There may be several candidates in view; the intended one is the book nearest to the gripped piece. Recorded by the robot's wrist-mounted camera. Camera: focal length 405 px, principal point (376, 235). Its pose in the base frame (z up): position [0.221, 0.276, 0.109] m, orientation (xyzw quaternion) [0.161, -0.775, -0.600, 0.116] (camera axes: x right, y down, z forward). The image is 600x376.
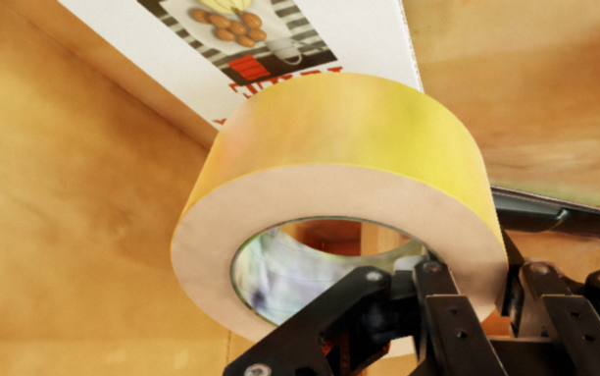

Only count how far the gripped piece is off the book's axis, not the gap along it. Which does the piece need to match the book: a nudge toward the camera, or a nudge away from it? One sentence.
It needs a nudge toward the camera.

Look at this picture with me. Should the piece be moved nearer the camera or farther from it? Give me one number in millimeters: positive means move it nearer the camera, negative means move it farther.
+4.3 mm

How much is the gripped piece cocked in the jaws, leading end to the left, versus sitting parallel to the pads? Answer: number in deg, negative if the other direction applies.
0

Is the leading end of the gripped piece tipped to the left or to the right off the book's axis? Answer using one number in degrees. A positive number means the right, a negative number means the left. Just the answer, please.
+4

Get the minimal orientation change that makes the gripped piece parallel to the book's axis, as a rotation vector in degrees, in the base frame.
[-24, -11, 0]

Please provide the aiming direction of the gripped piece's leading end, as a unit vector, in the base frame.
[-0.18, 0.40, -0.90]

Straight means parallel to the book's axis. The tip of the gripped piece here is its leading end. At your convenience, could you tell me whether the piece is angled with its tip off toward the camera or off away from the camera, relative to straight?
Away

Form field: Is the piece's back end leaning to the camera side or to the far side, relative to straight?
The back end leans 26° to the camera side.

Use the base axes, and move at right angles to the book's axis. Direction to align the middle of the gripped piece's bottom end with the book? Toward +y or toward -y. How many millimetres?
1.7 mm +y

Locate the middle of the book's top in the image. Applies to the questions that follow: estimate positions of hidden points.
(302, 102)

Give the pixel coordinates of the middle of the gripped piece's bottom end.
(349, 202)

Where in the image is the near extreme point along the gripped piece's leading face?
(371, 75)

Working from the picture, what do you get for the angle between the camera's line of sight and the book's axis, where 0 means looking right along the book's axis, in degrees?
58

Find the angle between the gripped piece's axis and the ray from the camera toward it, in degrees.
45

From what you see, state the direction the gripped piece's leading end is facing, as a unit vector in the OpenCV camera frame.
[0.03, -0.76, 0.65]

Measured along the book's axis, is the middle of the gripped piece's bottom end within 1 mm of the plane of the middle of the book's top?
No

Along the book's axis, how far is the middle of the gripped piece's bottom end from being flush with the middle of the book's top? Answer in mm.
44.4 mm

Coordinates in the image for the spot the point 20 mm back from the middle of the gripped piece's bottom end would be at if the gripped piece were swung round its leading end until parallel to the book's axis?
(347, 246)

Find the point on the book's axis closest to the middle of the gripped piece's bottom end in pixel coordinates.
(295, 195)

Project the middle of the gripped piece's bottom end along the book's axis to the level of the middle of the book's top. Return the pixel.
(352, 112)
